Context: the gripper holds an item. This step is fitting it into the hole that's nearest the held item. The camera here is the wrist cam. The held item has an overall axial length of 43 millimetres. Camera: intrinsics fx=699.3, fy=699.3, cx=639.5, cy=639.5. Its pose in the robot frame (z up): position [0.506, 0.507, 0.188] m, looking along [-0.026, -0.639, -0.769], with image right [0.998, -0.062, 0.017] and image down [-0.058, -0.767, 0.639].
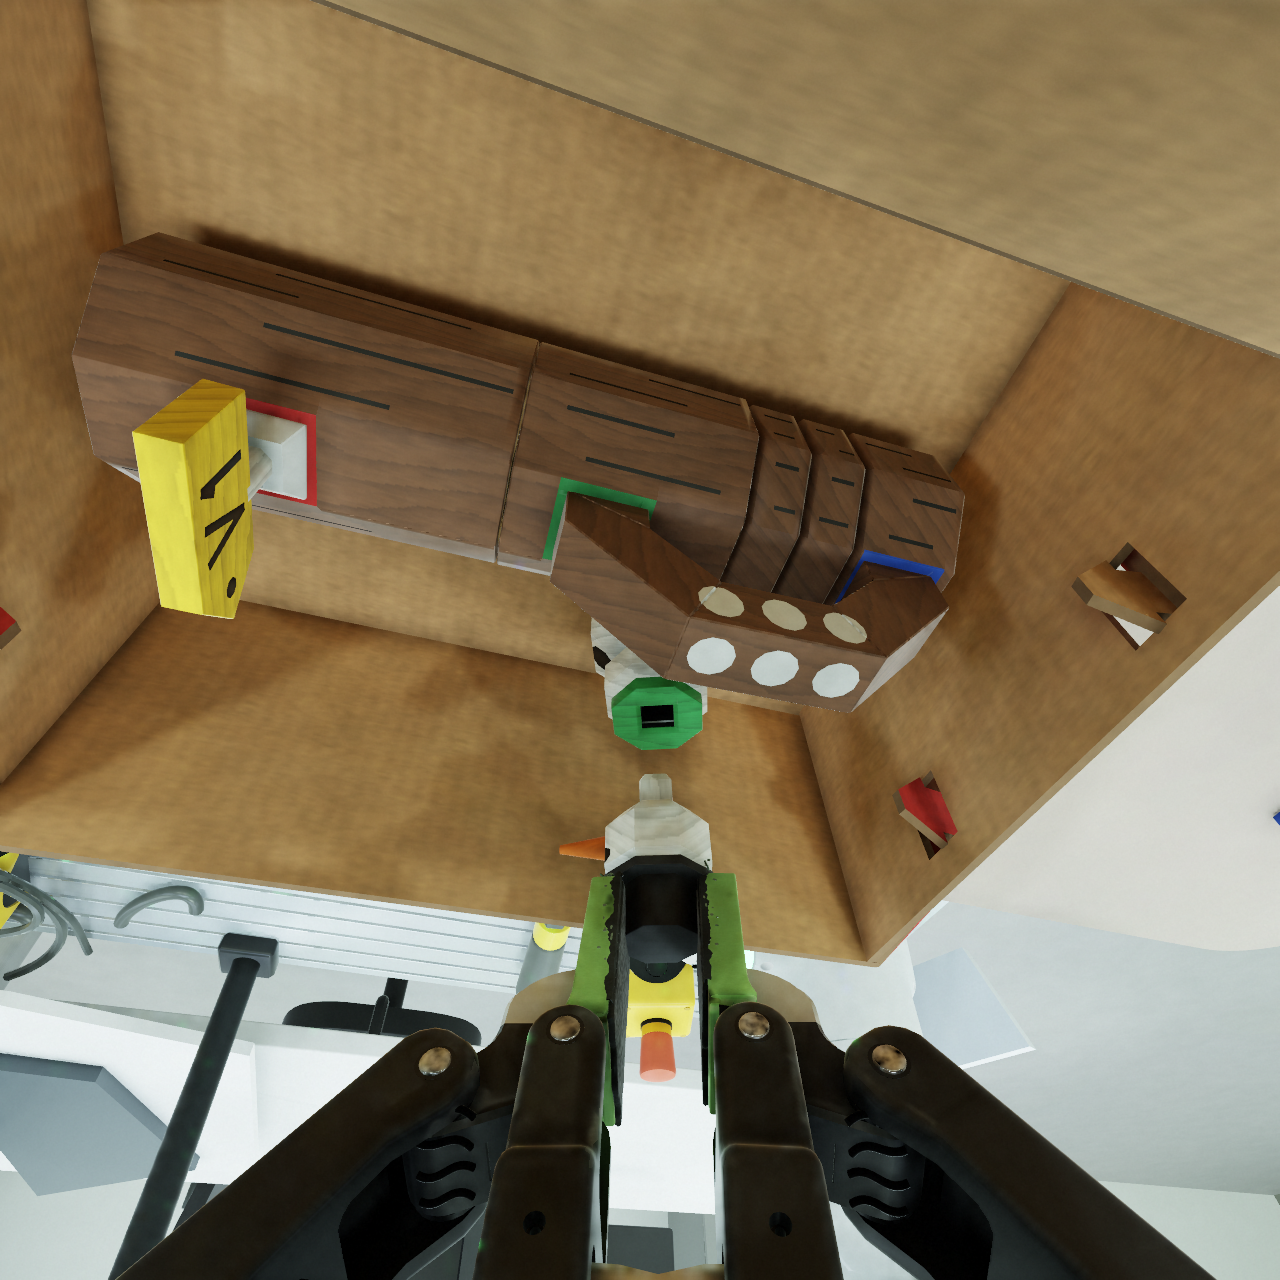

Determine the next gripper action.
Move the item 1.3 mm right. Then push it straight in.
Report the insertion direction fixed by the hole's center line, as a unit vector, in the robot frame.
[0.00, 0.00, -1.00]
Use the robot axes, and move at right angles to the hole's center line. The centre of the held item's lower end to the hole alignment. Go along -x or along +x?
+x
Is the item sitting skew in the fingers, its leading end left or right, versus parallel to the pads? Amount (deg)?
left, 2 degrees
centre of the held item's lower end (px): (655, 779)
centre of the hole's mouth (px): (657, 719)
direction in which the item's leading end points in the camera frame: [-0.01, -0.65, 0.76]
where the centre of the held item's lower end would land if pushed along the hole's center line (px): (652, 721)
